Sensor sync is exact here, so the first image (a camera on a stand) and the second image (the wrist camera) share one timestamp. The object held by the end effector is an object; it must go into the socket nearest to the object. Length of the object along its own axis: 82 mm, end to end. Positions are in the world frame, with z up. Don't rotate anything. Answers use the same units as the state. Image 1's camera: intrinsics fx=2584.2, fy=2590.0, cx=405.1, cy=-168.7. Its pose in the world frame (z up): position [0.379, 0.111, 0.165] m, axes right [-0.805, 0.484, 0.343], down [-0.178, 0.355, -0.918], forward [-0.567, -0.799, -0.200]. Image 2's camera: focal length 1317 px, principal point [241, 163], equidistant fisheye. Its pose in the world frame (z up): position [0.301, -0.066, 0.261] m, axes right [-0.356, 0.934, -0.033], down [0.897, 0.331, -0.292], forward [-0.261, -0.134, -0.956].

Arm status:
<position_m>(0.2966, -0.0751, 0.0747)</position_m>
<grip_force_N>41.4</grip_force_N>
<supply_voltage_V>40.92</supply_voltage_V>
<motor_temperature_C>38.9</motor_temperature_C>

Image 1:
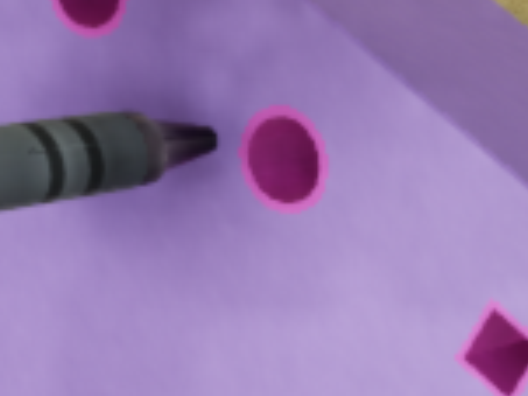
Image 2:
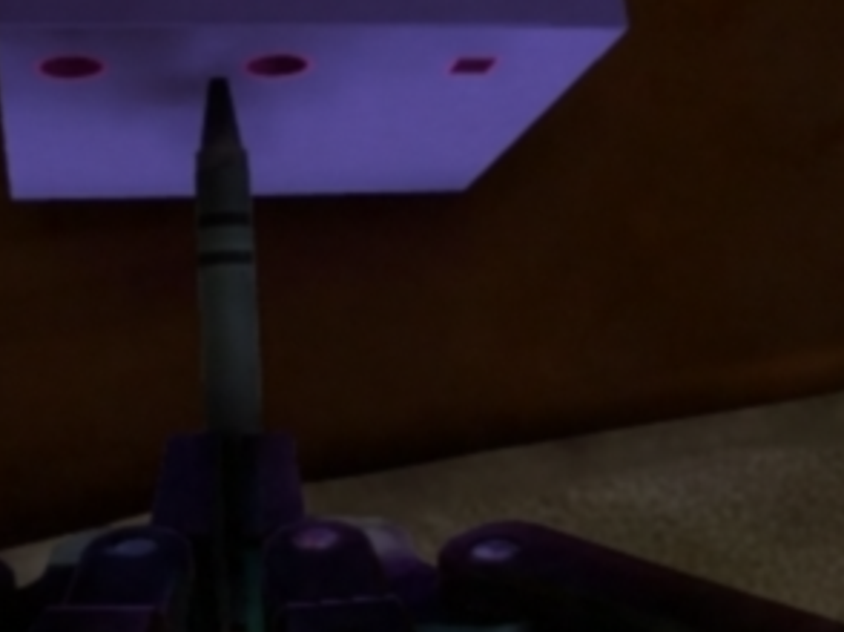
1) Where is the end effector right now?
(0.2966, -0.0751, 0.0747)
